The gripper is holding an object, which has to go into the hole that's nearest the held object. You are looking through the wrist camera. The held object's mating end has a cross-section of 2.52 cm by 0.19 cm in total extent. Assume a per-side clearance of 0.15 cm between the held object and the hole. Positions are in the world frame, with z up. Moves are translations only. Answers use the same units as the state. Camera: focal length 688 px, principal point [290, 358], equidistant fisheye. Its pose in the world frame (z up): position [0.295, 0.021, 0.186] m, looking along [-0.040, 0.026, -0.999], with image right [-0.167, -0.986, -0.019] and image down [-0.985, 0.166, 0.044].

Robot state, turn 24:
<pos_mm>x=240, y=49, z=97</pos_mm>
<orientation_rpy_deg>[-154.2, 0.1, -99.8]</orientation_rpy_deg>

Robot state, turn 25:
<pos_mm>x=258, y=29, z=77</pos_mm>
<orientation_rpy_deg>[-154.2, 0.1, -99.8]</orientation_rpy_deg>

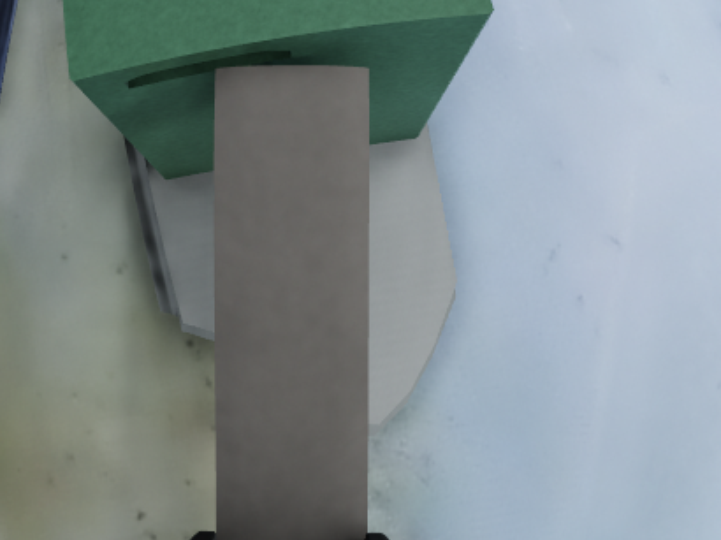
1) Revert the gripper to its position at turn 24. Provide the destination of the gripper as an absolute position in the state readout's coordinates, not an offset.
x=240, y=49, z=97
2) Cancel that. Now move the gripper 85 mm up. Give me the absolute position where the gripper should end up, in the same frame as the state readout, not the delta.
x=258, y=29, z=162
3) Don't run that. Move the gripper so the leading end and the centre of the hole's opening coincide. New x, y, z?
x=261, y=43, z=77
